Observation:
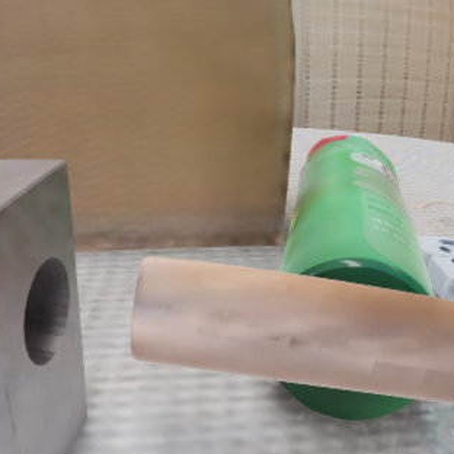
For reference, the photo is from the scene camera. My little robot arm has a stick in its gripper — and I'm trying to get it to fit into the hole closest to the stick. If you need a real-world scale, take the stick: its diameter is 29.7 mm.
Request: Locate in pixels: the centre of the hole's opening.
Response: (48, 311)
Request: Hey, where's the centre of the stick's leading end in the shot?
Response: (138, 307)
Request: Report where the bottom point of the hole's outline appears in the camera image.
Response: (41, 366)
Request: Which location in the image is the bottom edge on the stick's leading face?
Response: (131, 360)
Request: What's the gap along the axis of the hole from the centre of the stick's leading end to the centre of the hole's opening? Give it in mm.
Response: 23.1 mm
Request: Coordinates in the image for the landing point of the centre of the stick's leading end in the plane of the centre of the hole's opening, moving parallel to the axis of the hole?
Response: (61, 297)
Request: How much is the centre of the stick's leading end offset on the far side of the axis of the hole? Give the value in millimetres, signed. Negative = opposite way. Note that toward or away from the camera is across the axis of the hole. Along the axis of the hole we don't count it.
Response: 8.0
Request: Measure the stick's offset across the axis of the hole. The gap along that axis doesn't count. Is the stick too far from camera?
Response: Yes
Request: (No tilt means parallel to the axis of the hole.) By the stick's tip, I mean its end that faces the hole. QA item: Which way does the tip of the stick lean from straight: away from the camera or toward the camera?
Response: The tip leans 7° toward the camera.
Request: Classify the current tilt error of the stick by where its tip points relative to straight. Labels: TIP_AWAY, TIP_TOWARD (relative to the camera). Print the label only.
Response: TIP_TOWARD
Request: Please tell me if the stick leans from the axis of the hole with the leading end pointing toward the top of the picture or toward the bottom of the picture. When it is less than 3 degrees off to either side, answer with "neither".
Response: neither
